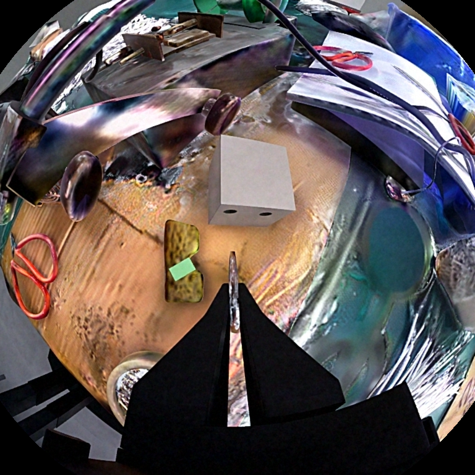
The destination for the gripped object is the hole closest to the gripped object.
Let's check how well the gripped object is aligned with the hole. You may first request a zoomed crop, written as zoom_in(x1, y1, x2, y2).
zoom_in(160, 190, 290, 320)
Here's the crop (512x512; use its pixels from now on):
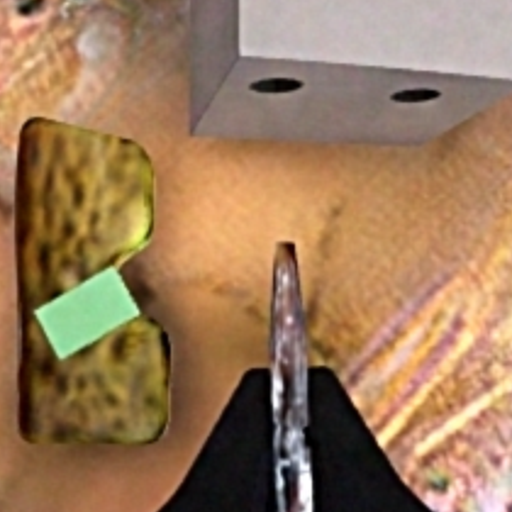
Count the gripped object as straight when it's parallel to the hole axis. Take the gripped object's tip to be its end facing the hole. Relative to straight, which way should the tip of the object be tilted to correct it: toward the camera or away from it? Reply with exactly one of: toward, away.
away
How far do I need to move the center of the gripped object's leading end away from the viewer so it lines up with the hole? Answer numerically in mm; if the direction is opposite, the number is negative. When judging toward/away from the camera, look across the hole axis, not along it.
+2.8
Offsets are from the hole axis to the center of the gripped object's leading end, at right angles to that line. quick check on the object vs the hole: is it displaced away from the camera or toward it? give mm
toward the camera, 2.8 mm
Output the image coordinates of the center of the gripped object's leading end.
[284, 241]
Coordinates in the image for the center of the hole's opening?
[276, 85]
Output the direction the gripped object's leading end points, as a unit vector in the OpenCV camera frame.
[-0.03, -1.00, -0.04]
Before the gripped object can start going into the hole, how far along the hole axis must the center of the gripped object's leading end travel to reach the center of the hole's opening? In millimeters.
23.3 mm
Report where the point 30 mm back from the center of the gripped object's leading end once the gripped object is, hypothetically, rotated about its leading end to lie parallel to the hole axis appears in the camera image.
[292, 462]
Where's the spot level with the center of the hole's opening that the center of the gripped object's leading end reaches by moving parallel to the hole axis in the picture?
[279, 79]
